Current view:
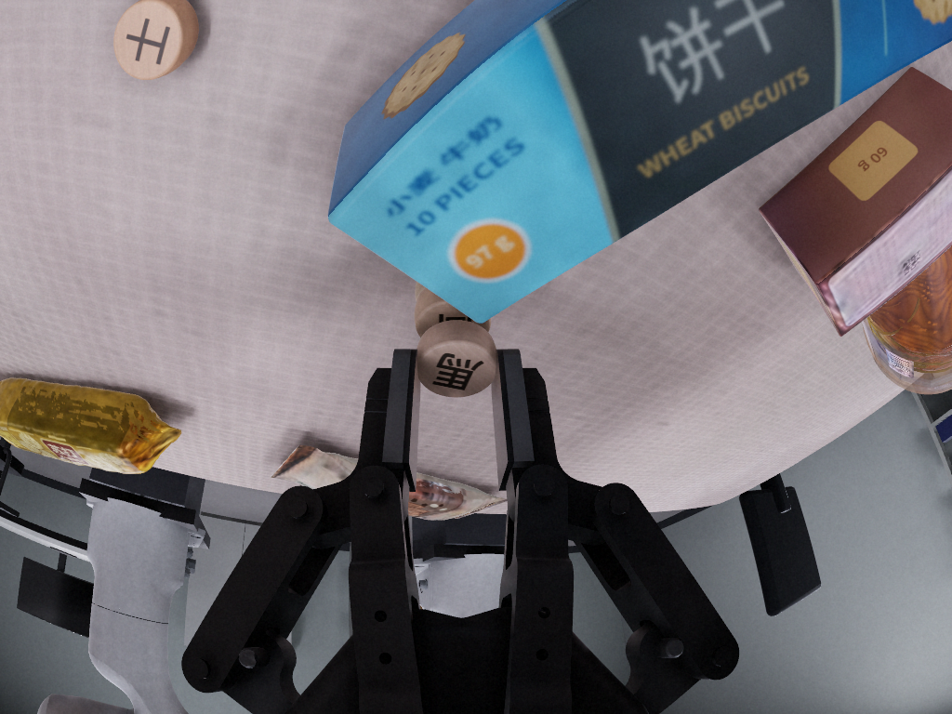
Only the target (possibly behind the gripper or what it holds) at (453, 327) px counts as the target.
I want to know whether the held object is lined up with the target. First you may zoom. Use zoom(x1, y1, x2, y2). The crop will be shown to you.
zoom(380, 270, 520, 410)
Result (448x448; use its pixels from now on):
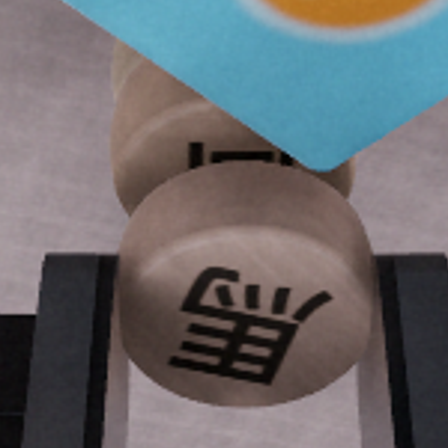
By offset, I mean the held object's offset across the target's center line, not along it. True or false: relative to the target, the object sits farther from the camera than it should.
True
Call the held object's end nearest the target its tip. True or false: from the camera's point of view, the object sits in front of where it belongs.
False
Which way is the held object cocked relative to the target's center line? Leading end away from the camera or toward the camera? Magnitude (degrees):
away, 9 degrees
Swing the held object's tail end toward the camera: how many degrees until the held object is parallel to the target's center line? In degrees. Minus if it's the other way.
-9
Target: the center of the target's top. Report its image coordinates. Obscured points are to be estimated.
(235, 184)
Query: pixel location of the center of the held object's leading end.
(244, 251)
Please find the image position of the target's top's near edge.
(230, 99)
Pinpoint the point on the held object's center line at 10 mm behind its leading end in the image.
(245, 324)
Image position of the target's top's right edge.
(357, 178)
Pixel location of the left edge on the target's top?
(112, 191)
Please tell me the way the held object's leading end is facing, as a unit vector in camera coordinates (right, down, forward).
[-0.05, -0.69, 0.72]
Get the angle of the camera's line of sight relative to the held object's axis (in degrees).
43 degrees
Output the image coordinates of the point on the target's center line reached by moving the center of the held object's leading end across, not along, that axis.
(237, 235)
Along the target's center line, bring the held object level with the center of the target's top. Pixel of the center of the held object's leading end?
(241, 201)
